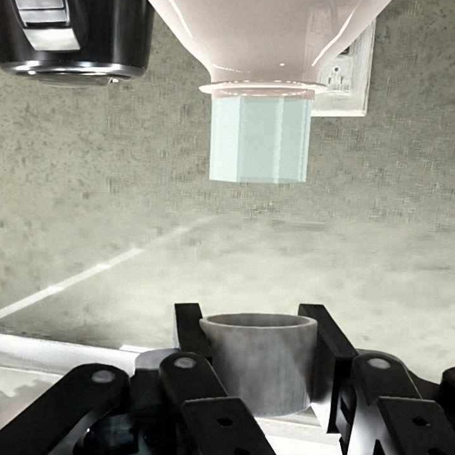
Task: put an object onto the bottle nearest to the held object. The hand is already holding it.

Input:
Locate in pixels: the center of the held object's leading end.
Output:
(257, 318)

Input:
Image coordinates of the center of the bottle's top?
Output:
(256, 179)

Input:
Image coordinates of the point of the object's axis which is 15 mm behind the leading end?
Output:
(256, 372)

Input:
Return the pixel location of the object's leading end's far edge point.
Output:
(257, 311)

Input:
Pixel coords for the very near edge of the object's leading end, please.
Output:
(257, 327)

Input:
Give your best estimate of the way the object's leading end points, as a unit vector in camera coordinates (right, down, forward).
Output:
[0.01, -0.99, -0.11]

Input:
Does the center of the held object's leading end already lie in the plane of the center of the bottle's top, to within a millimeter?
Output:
No

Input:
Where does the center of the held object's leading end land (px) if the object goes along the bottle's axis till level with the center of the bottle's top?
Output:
(266, 181)

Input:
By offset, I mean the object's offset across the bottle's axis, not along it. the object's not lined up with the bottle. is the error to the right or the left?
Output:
to the right

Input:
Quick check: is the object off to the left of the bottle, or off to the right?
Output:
It's off to the right.

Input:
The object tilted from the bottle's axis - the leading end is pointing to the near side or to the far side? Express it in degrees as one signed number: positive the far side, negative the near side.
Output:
+10

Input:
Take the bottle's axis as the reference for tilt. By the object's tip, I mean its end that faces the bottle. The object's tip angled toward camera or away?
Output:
away

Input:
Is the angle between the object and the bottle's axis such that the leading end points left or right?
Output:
Left

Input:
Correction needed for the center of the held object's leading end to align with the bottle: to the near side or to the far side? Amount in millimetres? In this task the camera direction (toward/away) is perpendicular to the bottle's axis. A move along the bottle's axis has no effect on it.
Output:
Hard to tell from this view: probably between 1 mm to the near side and 17 mm to the far side. I'd look again from closer, or from another side.

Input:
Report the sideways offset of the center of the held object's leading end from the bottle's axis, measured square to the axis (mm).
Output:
8
